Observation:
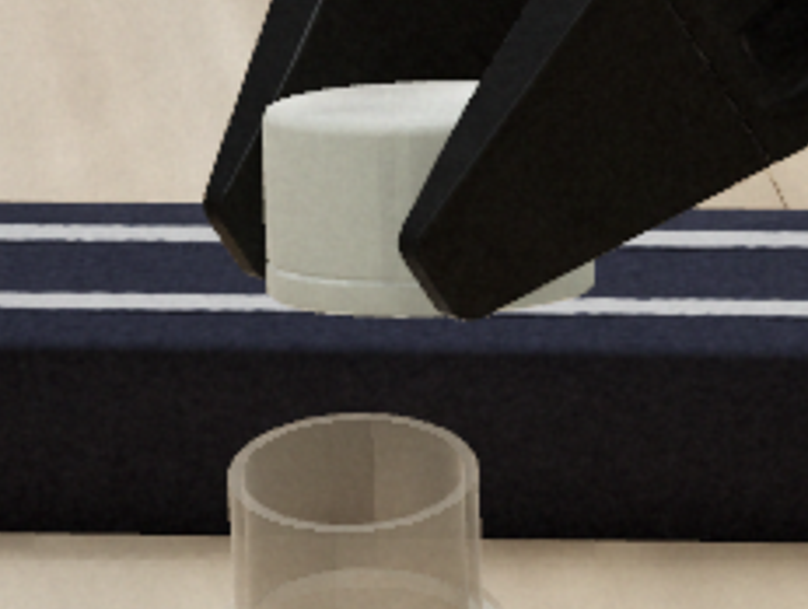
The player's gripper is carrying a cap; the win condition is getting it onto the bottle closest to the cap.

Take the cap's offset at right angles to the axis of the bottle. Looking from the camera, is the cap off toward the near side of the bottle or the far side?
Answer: Far side
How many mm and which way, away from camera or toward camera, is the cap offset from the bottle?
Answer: 7.3 mm away from the camera.
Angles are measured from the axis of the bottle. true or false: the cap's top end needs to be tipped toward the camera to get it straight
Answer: true
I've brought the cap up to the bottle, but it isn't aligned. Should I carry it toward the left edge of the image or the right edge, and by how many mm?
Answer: The left edge, 8.4 mm
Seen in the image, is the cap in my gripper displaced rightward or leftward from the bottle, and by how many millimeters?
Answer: Rightward, 8.4 mm
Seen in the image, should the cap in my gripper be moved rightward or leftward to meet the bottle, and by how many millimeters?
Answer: Leftward, 8.4 mm
